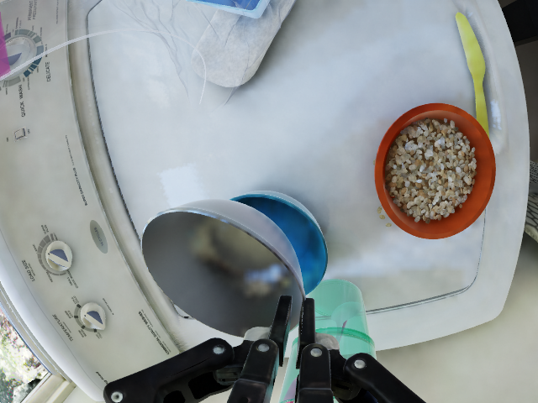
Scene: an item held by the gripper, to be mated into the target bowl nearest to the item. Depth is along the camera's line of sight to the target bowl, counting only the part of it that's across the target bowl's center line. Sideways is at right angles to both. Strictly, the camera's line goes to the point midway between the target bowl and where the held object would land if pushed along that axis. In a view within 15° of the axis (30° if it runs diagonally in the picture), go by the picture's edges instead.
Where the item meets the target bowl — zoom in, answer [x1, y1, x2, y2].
[70, 90, 350, 370]
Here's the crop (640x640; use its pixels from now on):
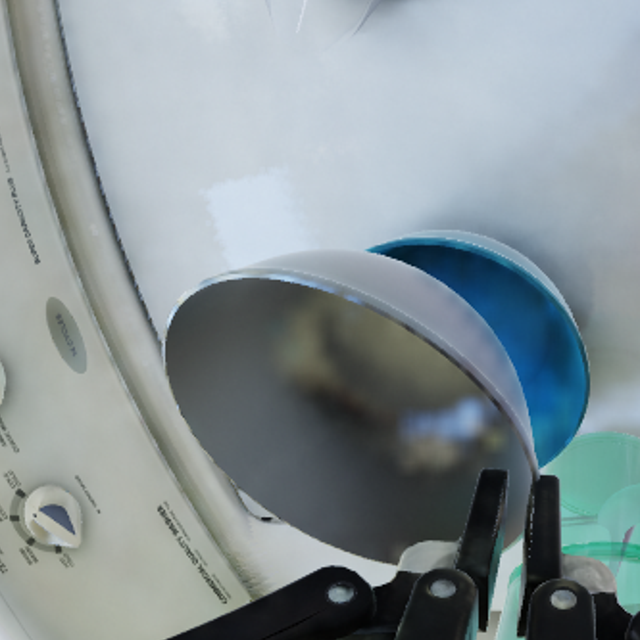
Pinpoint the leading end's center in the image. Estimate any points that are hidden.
(392, 350)
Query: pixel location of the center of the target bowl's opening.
(440, 378)
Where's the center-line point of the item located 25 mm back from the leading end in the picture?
(362, 396)
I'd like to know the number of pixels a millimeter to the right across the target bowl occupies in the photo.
2.7
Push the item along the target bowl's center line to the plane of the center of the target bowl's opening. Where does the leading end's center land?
(401, 336)
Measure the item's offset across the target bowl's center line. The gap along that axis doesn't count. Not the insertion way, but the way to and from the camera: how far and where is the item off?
8.2 mm too close to the camera
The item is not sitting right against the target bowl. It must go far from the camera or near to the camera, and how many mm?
Far from the camera, by 8.2 mm.
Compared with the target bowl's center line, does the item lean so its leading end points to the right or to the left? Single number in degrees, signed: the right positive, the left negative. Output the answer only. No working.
0
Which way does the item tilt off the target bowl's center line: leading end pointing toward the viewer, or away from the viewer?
Toward
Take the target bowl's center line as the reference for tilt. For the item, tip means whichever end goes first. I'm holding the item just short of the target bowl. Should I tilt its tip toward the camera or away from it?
Away from the camera.
